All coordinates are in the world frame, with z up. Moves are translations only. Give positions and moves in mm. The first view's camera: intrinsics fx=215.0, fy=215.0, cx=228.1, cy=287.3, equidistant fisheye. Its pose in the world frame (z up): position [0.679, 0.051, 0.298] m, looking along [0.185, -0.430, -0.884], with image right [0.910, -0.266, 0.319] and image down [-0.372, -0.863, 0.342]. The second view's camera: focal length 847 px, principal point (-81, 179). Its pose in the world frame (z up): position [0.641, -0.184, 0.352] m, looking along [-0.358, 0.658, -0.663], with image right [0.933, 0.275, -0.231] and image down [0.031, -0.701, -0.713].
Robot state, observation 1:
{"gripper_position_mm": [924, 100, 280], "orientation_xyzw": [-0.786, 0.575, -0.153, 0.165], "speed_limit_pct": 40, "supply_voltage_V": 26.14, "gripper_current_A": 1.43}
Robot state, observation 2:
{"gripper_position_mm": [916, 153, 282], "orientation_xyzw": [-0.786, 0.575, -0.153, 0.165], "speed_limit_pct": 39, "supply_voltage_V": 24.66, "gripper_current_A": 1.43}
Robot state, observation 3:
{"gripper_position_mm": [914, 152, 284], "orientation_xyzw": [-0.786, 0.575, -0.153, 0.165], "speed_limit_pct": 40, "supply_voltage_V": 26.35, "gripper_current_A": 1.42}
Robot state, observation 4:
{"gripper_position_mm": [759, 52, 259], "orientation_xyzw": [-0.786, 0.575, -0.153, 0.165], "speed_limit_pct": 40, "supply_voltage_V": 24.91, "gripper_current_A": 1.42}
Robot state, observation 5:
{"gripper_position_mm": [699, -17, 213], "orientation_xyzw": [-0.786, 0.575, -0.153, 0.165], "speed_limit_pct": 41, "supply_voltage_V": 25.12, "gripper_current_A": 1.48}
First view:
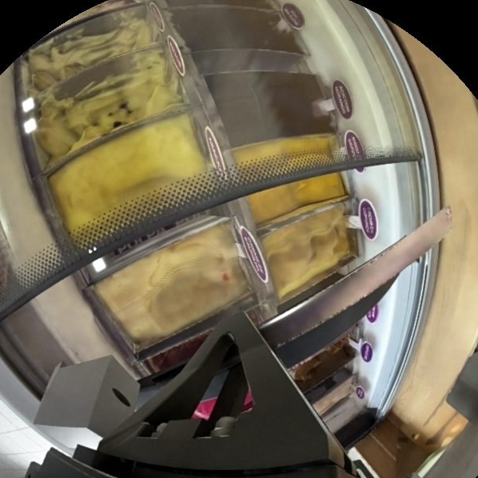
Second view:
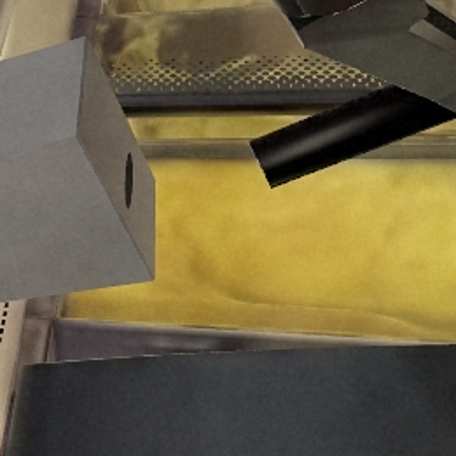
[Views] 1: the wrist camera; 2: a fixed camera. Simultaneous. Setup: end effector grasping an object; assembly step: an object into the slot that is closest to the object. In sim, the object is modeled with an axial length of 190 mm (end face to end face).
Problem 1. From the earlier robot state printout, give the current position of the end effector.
[699, -17, 213]
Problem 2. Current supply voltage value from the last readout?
25.12 V
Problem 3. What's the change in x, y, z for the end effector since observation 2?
[-217, -170, -69]
